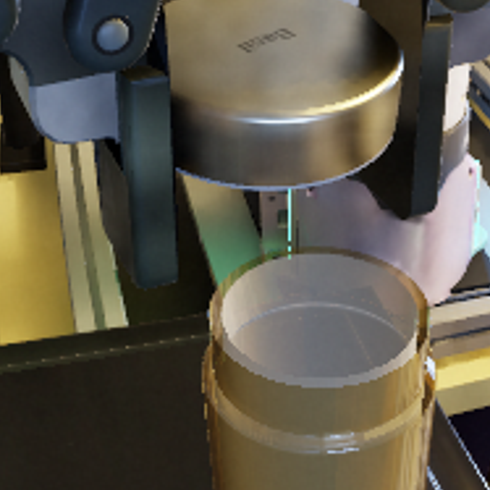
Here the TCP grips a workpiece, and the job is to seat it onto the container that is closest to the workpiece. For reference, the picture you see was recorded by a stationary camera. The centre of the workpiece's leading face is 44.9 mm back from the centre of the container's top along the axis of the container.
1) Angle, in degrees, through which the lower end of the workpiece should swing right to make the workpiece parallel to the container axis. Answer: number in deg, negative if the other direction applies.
2
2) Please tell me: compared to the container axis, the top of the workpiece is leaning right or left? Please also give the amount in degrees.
Right, 2°
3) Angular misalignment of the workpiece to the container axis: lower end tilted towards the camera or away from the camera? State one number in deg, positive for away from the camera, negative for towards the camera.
4
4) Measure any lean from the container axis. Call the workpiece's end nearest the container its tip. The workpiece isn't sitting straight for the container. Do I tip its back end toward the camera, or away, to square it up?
Away
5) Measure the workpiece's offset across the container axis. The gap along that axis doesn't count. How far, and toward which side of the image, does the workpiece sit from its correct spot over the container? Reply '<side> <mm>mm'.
left 10mm
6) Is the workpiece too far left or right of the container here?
left
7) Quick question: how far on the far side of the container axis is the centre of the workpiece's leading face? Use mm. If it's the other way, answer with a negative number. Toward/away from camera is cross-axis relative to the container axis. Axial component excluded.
10
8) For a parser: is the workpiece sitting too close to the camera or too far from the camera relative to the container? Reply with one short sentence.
It is too far from the camera.
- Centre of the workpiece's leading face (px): (262, 111)
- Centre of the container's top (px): (319, 359)
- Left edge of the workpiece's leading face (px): (130, 105)
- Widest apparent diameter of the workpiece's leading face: 266 px
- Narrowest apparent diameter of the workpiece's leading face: 143 px
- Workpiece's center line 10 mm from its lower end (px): (265, 58)
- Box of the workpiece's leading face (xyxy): [129, 48, 395, 191]
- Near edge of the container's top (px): (323, 443)
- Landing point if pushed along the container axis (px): (265, 322)
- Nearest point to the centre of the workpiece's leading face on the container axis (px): (324, 144)
